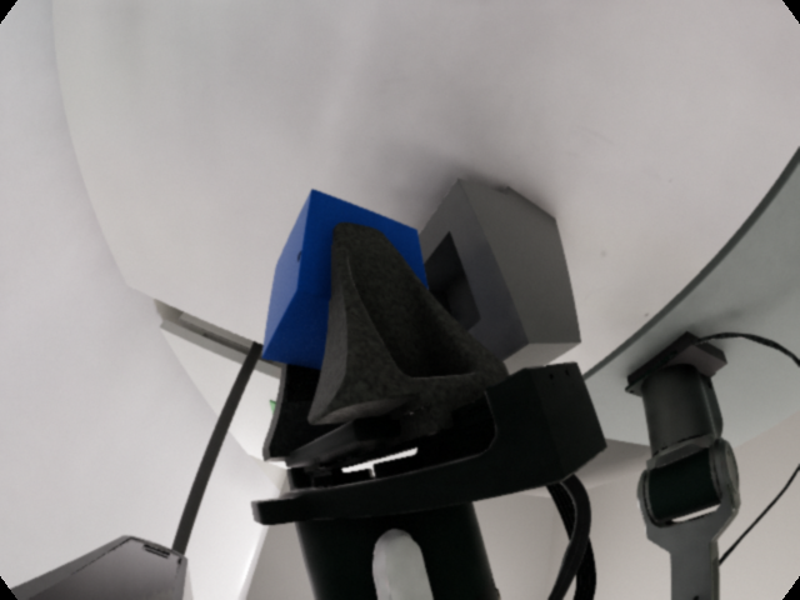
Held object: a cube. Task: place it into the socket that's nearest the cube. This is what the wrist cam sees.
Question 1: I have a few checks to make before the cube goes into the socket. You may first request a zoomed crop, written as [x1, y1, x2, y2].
[130, 100, 570, 540]
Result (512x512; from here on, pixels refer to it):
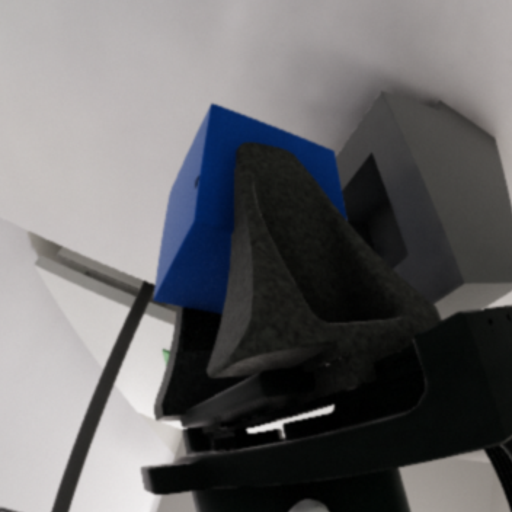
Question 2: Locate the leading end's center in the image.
(307, 239)
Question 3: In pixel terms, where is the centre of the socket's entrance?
(357, 233)
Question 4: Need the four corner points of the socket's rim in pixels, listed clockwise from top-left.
(371, 152), (408, 255), (342, 310), (321, 217)
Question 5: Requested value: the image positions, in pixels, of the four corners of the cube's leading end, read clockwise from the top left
(336, 151), (357, 264), (280, 324), (275, 222)
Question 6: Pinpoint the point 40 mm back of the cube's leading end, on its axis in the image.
(205, 210)
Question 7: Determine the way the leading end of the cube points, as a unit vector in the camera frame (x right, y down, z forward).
[0.84, 0.25, 0.48]
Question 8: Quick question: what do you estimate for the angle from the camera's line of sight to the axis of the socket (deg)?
57°
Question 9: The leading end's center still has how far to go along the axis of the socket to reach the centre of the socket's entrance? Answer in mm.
31 mm
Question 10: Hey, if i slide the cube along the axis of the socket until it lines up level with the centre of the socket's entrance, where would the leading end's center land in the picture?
(374, 244)
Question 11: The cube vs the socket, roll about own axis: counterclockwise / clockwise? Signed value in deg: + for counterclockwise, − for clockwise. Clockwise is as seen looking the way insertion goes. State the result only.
1
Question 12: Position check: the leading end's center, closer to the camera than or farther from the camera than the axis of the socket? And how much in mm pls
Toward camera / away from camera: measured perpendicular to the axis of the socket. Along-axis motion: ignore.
closer, 14 mm
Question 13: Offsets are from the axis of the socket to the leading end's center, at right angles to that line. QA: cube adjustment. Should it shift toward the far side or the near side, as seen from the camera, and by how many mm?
Far side, 14 mm
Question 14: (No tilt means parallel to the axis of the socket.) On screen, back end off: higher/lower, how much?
Higher, 10°
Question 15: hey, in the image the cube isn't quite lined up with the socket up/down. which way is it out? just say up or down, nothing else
down
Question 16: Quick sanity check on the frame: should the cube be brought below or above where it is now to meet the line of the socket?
Above
